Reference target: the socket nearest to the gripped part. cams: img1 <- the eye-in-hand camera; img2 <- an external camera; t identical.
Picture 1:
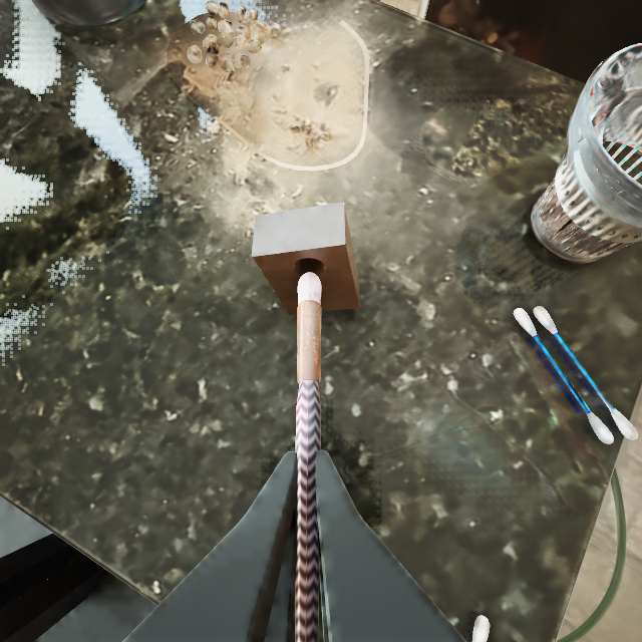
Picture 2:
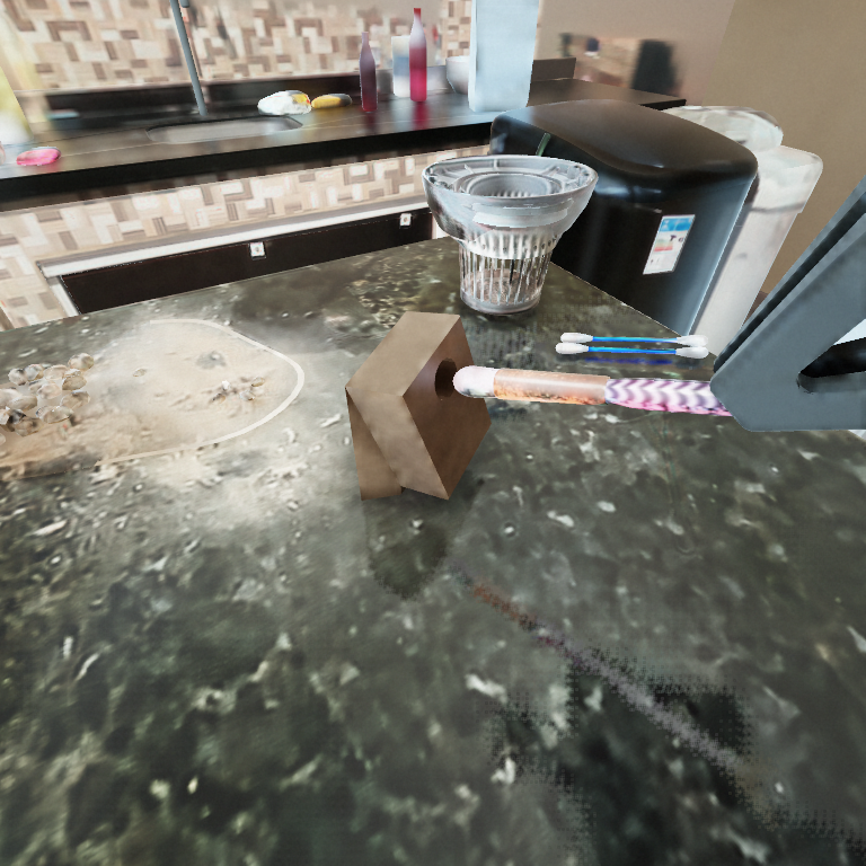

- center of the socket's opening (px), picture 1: (309, 267)
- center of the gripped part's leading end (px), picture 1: (309, 274)
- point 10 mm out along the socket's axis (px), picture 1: (308, 288)
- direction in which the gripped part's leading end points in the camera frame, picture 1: [-0.01, -0.86, 0.51]
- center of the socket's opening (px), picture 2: (446, 379)
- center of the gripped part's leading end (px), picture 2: (454, 380)
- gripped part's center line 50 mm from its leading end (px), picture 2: (622, 392)
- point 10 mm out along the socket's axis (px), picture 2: (474, 383)
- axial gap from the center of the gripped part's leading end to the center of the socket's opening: 3 mm
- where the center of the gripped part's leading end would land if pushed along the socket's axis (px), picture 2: (446, 379)
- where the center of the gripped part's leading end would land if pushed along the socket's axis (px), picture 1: (309, 268)
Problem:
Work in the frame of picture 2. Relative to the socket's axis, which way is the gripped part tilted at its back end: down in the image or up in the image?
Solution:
up
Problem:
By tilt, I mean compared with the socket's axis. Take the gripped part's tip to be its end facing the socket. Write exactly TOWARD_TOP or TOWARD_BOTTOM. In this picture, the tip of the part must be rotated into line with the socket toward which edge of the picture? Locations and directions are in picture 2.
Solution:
TOWARD_TOP
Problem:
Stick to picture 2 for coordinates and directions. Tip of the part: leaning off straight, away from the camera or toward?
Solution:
Away
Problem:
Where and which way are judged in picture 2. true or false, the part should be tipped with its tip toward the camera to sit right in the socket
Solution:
true
